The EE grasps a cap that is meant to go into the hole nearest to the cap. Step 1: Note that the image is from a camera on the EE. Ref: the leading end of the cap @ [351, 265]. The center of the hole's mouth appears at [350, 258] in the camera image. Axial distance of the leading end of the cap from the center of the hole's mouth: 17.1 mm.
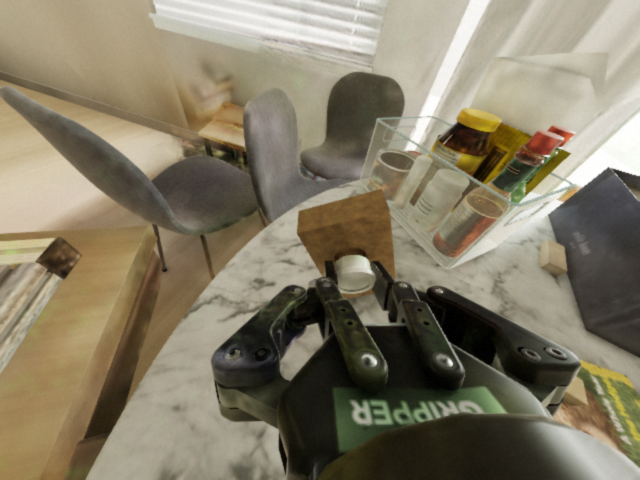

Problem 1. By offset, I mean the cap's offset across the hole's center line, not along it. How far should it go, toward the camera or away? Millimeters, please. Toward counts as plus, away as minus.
-14 mm
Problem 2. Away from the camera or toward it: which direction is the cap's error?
Toward the camera.
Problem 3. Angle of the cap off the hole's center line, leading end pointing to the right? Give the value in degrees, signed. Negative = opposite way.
0
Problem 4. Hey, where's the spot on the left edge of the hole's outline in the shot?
[333, 260]
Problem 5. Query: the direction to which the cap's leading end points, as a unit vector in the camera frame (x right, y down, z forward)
[-0.02, -0.76, 0.65]
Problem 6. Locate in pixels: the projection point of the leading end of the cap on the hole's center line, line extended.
[352, 274]
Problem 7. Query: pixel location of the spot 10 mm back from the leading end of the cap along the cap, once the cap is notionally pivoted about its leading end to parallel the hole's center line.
[353, 275]
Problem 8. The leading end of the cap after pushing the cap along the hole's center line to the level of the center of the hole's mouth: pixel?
[349, 248]
